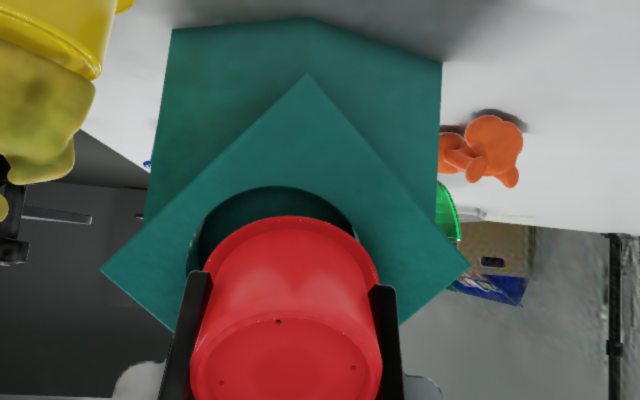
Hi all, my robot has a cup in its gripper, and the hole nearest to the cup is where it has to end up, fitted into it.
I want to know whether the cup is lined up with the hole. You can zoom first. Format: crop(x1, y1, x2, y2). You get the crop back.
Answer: crop(100, 40, 460, 400)
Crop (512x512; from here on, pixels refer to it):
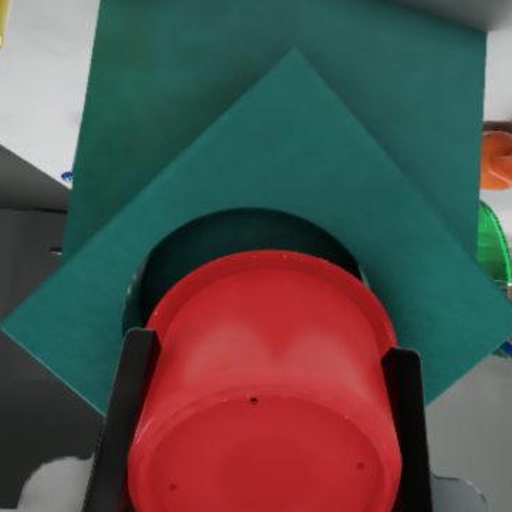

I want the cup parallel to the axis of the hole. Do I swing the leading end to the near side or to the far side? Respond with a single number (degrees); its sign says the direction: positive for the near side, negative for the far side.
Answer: -9

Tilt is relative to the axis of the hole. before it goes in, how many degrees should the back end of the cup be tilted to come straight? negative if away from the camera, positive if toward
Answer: +9°

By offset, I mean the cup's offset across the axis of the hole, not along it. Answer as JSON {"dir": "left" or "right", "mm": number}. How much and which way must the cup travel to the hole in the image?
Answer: {"dir": "left", "mm": 6.0}

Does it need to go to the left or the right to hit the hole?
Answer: left

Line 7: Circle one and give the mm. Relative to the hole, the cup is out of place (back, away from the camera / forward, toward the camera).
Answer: Back, away from the camera, 4.8 mm

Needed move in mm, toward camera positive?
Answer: 4.8 mm

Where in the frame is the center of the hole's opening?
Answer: [251, 331]

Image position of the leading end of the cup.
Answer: [271, 361]

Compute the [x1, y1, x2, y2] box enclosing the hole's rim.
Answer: [122, 207, 375, 442]

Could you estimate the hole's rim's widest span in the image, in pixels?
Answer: 254

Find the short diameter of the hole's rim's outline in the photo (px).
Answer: 233

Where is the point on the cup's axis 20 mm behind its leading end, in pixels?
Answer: [269, 411]

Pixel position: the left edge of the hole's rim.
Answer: [122, 327]

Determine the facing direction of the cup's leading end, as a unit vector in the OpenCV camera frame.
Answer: [-0.05, -0.37, 0.93]

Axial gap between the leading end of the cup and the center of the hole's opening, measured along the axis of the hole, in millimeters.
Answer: 9.5 mm

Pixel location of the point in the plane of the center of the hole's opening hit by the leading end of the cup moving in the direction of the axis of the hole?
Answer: [271, 346]

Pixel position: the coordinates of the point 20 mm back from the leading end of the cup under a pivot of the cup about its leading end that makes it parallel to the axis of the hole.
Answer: [271, 400]
